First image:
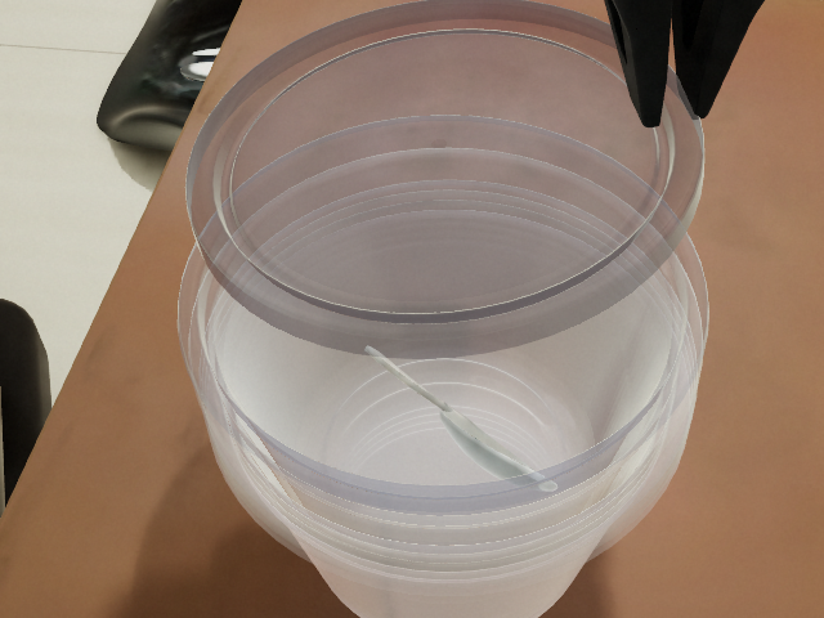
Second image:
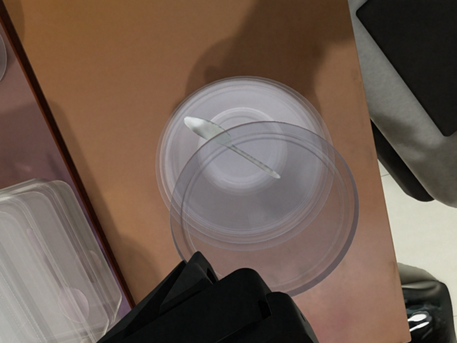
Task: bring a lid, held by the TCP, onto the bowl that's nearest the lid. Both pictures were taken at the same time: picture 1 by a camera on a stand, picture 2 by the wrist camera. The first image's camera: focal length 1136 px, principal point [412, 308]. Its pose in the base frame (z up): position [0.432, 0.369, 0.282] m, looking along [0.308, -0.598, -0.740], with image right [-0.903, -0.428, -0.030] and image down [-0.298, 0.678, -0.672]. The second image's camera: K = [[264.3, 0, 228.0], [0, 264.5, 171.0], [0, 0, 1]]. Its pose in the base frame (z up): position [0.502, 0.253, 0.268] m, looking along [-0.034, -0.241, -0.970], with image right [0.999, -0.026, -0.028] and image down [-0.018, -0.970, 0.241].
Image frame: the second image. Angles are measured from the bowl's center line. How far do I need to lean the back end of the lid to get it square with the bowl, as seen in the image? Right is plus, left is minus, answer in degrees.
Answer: -5°

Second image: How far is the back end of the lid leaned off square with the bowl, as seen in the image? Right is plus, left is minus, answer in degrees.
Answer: 5°

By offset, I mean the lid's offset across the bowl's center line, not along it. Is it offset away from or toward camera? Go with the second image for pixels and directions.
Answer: Away

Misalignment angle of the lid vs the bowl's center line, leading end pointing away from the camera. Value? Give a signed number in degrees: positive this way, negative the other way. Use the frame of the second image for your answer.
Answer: 1
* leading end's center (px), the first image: [441, 164]
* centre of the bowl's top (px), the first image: [441, 276]
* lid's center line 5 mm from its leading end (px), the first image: [439, 147]
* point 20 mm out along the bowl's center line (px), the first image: [439, 210]
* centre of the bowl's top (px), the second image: [244, 171]
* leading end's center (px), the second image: [264, 214]
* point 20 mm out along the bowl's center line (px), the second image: [245, 179]
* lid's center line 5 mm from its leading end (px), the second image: [265, 217]
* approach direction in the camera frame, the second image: [0.03, -0.24, 0.97]
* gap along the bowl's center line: 7 mm
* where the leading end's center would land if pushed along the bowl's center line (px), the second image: [263, 210]
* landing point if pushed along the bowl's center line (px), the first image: [442, 185]
